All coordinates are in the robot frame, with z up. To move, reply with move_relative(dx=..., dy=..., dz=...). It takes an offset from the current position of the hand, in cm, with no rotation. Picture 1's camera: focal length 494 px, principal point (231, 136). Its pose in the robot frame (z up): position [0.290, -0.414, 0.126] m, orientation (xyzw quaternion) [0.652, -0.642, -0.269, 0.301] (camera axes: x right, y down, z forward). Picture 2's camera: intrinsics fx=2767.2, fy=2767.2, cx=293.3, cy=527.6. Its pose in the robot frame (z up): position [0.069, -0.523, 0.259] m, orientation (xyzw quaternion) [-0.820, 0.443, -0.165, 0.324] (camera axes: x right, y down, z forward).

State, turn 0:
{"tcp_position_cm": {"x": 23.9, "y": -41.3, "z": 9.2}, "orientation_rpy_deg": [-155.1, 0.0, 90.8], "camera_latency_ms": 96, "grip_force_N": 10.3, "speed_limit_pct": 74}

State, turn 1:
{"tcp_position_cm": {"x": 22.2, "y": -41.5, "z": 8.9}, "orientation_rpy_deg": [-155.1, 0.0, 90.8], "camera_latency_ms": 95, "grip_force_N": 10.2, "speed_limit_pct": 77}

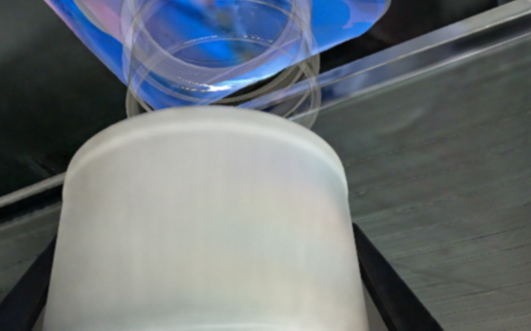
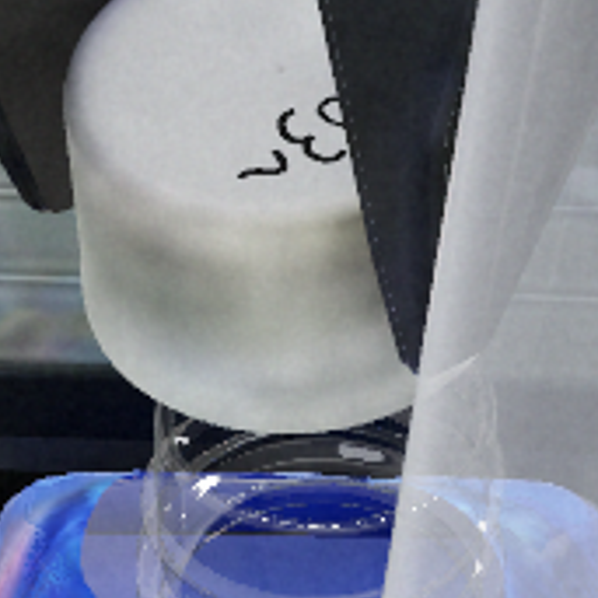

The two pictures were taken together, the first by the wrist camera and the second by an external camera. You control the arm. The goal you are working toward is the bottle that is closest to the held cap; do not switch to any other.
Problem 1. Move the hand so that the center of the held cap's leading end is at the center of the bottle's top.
move_relative(dx=0.0, dy=-0.3, dz=-1.7)

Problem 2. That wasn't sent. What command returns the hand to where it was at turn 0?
move_relative(dx=1.7, dy=0.2, dz=0.3)
